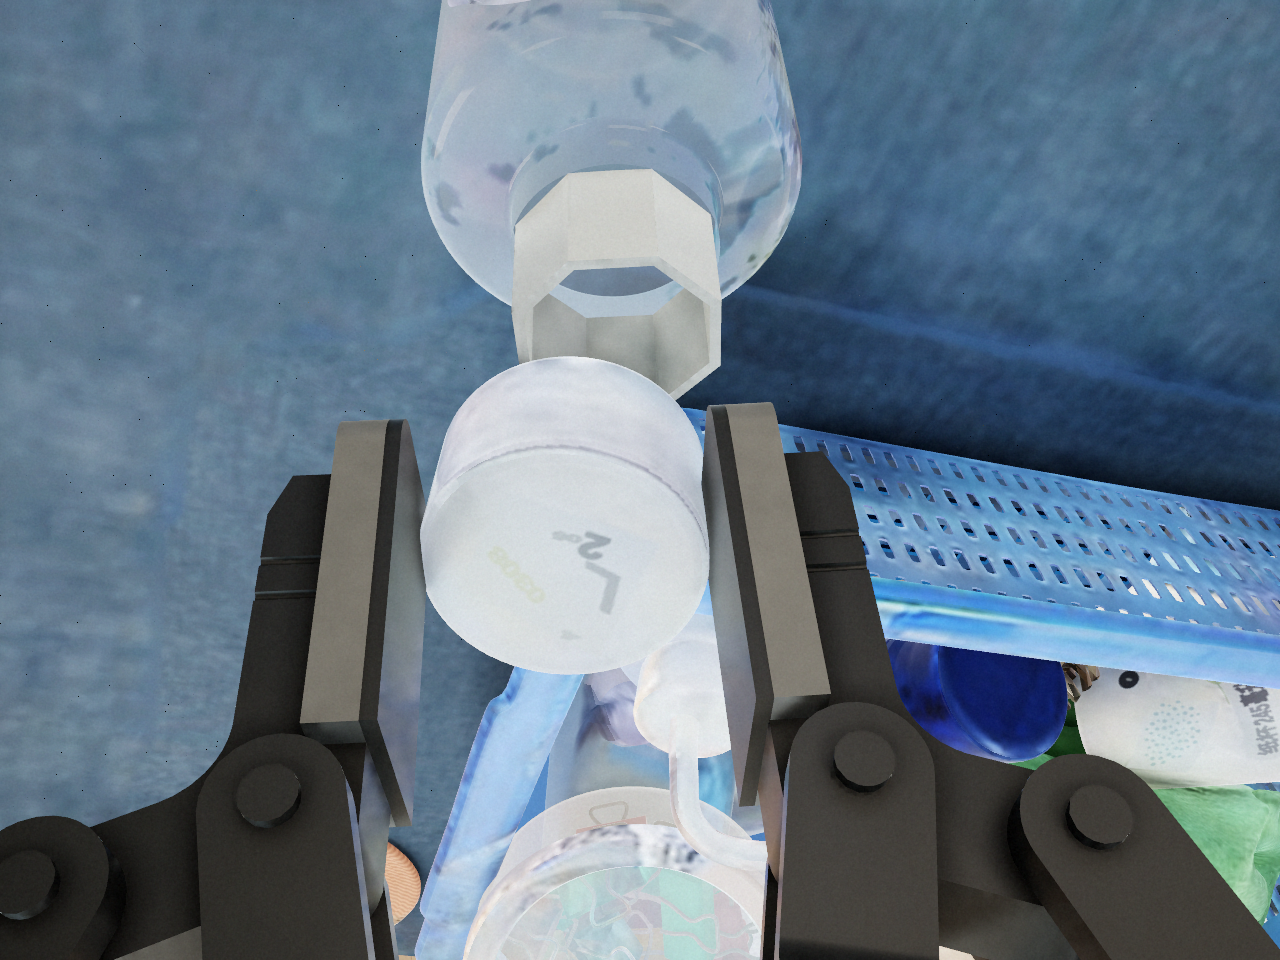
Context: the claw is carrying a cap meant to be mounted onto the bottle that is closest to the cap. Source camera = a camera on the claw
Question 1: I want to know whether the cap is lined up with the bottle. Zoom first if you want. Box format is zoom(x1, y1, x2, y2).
zoom(300, 80, 830, 610)
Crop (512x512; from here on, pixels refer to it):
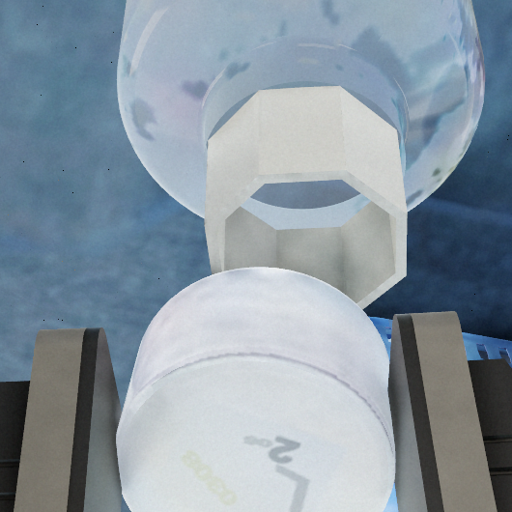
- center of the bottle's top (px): [306, 251]
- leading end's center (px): [264, 373]
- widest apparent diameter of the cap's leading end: 251 px
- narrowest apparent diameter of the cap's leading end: 209 px
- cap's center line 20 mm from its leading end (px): [255, 467]
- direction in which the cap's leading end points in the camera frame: [0.01, -0.56, 0.83]
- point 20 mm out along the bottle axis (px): [311, 364]
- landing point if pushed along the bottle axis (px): [264, 319]

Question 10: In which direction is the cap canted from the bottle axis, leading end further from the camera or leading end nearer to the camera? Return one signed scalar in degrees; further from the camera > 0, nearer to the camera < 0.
14

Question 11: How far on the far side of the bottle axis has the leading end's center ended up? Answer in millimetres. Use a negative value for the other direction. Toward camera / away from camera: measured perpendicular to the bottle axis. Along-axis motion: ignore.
12

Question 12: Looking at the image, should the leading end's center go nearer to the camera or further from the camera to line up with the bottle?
nearer
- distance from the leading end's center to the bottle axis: 13 mm
